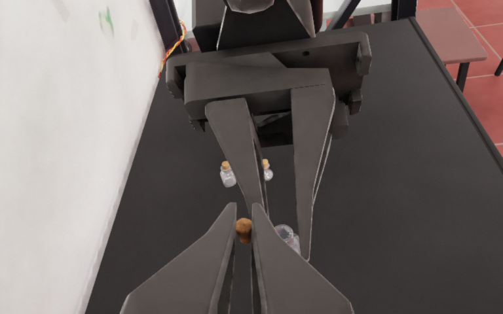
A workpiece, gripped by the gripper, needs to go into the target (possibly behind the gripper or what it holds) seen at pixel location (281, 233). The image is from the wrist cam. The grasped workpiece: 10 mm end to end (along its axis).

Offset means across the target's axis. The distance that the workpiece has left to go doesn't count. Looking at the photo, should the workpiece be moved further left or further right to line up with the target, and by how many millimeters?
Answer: Further right, 15.4 mm

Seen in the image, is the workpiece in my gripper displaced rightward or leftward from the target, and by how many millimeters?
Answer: Leftward, 15.4 mm

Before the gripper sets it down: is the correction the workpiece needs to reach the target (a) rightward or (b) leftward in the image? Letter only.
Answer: a

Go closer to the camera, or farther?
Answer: Farther.

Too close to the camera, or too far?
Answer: Too close.
